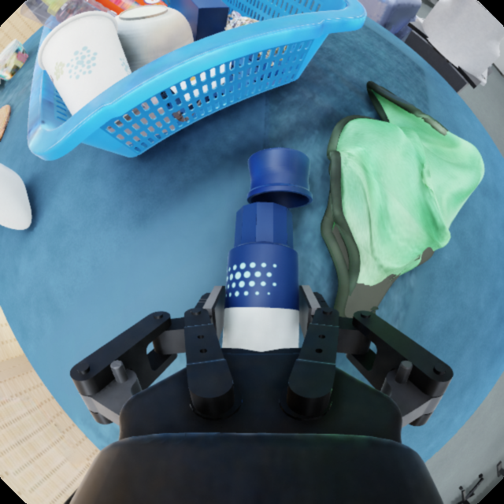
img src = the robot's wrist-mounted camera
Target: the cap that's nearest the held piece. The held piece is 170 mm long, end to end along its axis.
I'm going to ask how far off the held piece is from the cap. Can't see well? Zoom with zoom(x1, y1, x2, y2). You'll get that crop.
zoom(140, 150, 370, 380)
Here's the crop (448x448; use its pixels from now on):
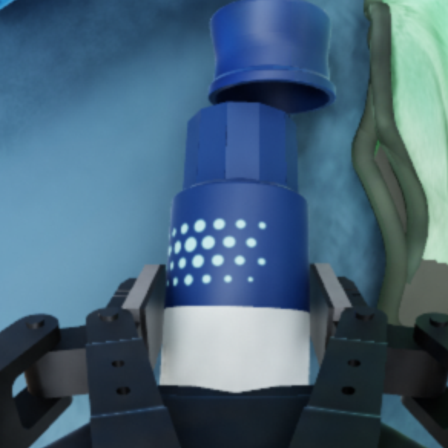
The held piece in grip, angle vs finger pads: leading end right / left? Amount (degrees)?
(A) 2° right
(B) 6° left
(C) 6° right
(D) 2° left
A
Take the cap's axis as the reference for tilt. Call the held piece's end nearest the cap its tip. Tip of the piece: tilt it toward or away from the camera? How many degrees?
Toward, 15°
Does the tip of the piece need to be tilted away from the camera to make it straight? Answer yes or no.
no
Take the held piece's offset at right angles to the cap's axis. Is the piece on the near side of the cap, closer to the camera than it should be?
No
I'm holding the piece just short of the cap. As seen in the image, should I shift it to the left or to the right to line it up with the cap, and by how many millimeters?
To the right, 11 mm
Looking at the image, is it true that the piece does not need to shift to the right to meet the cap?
No
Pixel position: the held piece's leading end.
(241, 129)
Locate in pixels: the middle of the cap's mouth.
(272, 99)
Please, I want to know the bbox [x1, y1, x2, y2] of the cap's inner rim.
[214, 82, 329, 113]
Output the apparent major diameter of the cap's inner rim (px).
115 px
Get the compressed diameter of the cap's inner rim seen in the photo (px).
32 px
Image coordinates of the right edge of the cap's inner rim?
(329, 100)
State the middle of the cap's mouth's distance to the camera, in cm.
17.1 cm
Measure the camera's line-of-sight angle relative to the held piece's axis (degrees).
62°
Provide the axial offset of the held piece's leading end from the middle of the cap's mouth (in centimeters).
1.0 cm
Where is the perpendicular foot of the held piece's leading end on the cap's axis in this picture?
(272, 126)
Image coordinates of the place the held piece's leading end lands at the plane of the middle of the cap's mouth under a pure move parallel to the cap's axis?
(241, 103)
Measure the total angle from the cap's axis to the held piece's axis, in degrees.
15°
